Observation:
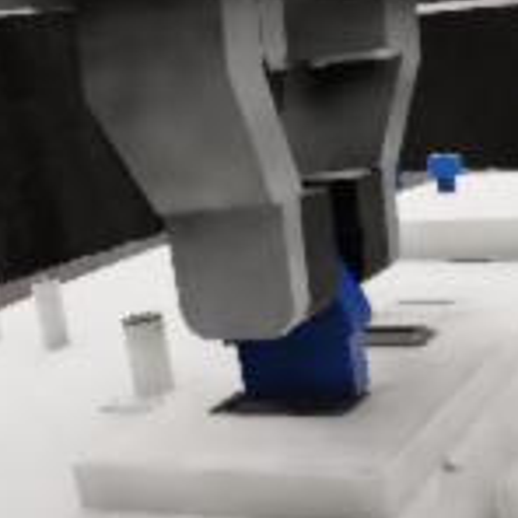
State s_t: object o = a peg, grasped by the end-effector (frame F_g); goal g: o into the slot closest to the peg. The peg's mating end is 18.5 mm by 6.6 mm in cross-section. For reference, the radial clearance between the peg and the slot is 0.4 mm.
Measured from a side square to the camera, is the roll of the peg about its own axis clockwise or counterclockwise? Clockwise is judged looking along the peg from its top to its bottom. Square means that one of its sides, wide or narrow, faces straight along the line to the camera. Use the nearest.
clockwise
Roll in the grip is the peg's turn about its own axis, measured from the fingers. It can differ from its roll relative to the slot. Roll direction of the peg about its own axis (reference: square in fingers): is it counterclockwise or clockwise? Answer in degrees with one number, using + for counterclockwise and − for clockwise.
5.3
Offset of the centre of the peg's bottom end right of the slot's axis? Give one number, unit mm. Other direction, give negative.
3.3
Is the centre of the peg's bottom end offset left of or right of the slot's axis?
right
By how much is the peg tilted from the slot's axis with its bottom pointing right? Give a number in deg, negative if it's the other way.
1.8
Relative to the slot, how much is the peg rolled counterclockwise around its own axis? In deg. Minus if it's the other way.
4.4
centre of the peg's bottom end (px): (307, 393)
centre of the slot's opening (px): (287, 402)
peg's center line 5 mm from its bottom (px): (302, 362)
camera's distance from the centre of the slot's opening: 14.5 cm
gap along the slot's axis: 0.8 mm
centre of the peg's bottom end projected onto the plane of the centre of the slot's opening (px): (308, 398)
